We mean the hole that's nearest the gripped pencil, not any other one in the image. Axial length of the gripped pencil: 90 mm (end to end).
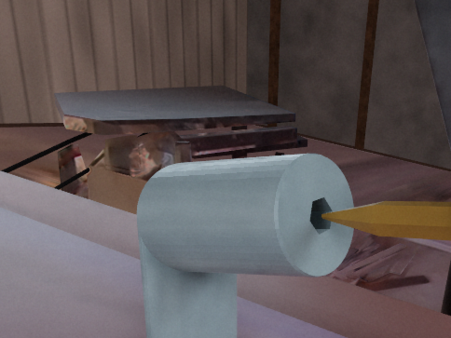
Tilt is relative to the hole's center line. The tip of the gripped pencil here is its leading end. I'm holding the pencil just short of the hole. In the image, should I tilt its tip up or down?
Down
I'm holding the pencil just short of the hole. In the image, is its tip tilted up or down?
Up
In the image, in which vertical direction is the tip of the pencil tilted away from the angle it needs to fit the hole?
Up
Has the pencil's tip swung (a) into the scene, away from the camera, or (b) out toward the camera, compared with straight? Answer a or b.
a
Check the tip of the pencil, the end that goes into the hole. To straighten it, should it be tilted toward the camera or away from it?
Toward the camera
